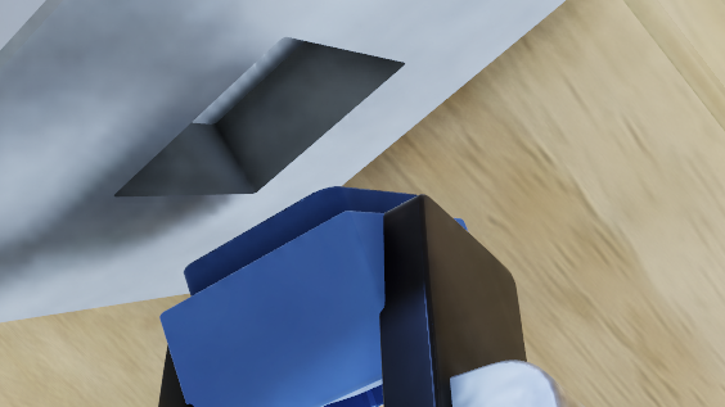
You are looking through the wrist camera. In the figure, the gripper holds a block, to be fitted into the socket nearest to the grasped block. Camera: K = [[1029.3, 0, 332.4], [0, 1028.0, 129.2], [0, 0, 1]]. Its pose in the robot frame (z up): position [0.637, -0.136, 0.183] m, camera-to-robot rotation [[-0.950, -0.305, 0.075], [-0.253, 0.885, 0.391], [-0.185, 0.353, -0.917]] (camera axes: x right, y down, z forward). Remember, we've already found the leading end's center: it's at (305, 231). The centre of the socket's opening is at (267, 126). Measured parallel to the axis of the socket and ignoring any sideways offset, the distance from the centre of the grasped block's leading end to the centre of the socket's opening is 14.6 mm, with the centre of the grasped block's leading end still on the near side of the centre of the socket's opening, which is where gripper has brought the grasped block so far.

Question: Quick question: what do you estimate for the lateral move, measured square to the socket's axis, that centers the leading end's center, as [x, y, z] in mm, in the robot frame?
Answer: [-1.4, -4.3, 1.8]

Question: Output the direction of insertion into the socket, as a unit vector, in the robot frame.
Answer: [0.75, -0.45, -0.49]

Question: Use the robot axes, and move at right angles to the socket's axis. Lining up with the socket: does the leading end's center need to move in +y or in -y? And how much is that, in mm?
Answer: -y, 4.3 mm

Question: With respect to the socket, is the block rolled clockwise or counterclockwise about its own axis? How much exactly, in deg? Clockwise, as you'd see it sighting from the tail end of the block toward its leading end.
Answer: 0°

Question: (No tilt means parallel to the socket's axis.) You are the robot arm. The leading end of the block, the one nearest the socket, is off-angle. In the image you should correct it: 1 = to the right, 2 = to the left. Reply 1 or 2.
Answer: 2

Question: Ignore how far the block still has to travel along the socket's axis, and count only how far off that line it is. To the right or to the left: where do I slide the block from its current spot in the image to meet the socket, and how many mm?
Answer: To the right, 3.0 mm

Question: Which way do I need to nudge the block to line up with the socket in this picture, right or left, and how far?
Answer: Right, 3.0 mm

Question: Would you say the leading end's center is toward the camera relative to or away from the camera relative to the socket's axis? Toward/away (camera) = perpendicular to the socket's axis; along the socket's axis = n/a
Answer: away

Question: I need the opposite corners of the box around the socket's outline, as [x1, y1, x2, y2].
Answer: [111, 36, 407, 197]

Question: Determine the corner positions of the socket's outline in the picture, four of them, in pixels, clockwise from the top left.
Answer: (111, 197), (283, 36), (407, 63), (255, 193)

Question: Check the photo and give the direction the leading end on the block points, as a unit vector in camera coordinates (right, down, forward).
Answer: [-0.35, -0.88, 0.33]

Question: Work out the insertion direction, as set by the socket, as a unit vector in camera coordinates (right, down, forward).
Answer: [-0.50, -0.80, 0.33]

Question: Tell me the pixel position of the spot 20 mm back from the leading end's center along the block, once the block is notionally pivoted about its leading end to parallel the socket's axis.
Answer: (381, 359)
